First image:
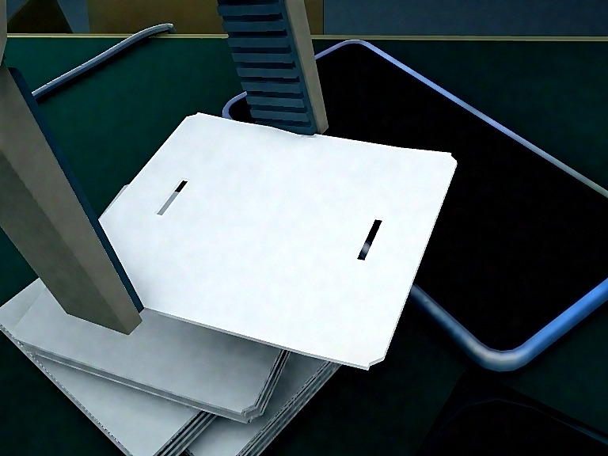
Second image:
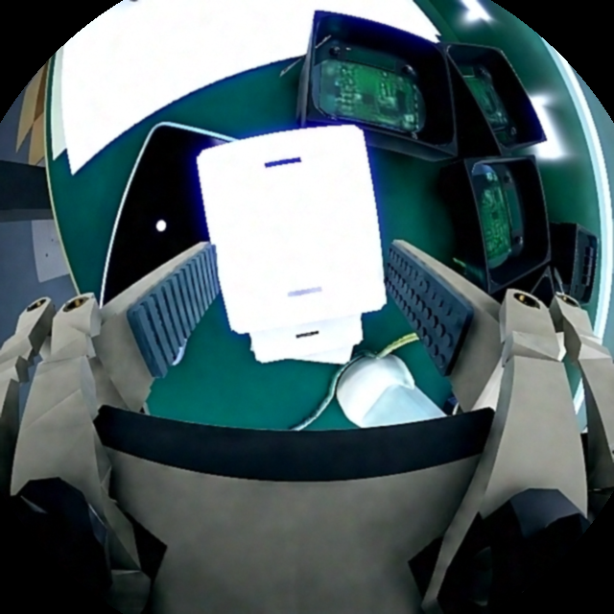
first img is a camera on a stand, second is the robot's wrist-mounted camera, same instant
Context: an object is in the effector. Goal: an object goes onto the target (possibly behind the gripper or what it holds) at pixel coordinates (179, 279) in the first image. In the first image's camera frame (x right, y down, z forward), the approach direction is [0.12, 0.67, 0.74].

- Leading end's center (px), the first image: (266, 219)
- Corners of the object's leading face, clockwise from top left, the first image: (211, 120), (435, 156), (348, 367), (75, 290)
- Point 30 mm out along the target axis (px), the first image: (149, 209)
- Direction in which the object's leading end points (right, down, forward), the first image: [0.10, 0.71, 0.70]
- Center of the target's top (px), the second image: (300, 292)
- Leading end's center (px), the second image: (293, 226)
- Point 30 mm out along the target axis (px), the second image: (306, 308)
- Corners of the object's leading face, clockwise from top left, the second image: (199, 167), (363, 139), (384, 293), (230, 319)
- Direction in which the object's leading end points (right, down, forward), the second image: [-0.06, -0.30, 0.95]
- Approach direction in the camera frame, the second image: [-0.12, -0.29, 0.95]
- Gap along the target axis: 36 mm
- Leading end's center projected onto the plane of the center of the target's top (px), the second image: (289, 229)
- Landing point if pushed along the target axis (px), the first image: (287, 307)
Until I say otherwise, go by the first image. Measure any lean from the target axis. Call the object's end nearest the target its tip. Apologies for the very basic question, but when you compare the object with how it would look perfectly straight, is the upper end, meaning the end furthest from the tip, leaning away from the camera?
Yes
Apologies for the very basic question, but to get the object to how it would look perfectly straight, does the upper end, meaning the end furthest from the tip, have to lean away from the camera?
No
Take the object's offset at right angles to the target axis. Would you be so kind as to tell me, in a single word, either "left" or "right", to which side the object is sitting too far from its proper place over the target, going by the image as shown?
right
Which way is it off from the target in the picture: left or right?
Right
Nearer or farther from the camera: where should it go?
farther
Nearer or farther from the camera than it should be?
nearer
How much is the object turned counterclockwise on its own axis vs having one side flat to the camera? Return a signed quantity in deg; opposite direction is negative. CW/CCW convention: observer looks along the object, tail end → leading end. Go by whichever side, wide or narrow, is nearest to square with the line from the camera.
-32.3
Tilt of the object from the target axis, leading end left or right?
Left
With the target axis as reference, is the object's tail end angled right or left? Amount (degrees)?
Right, 2.1°
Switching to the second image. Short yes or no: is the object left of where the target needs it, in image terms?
Yes
